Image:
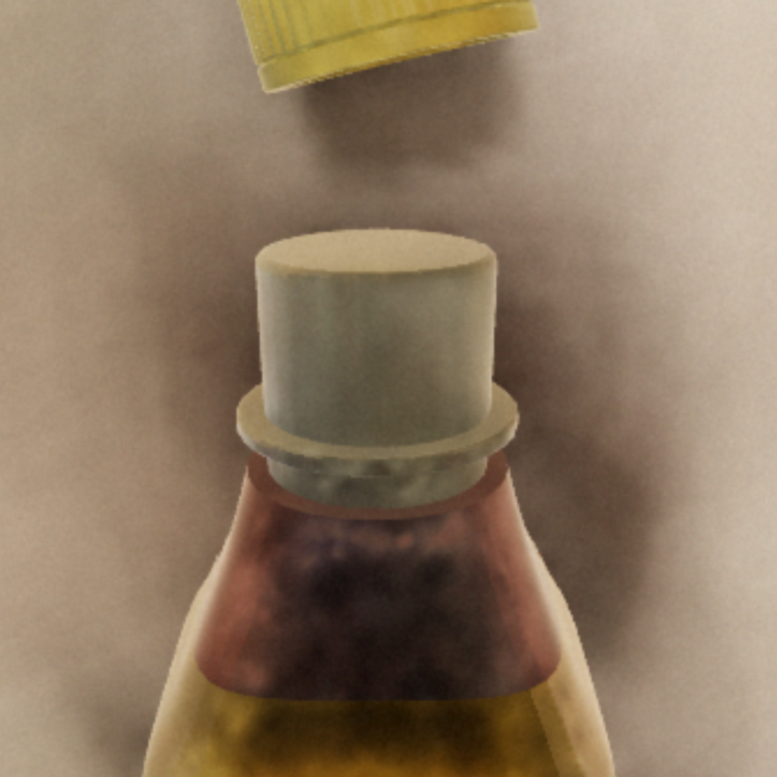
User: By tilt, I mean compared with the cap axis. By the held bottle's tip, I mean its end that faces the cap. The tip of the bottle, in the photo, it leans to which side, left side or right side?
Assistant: right
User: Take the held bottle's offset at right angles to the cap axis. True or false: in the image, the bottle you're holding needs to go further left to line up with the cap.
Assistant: False
